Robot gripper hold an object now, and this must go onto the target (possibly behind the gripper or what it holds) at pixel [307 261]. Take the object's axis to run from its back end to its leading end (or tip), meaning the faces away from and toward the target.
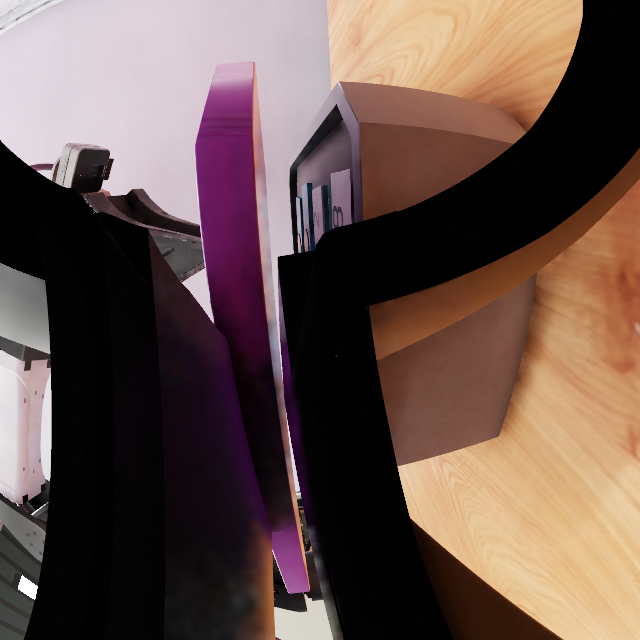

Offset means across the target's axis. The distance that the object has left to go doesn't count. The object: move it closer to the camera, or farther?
Farther

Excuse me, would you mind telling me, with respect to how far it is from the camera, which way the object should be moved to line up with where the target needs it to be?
Farther from the camera

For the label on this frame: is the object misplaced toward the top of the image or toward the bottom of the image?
Bottom
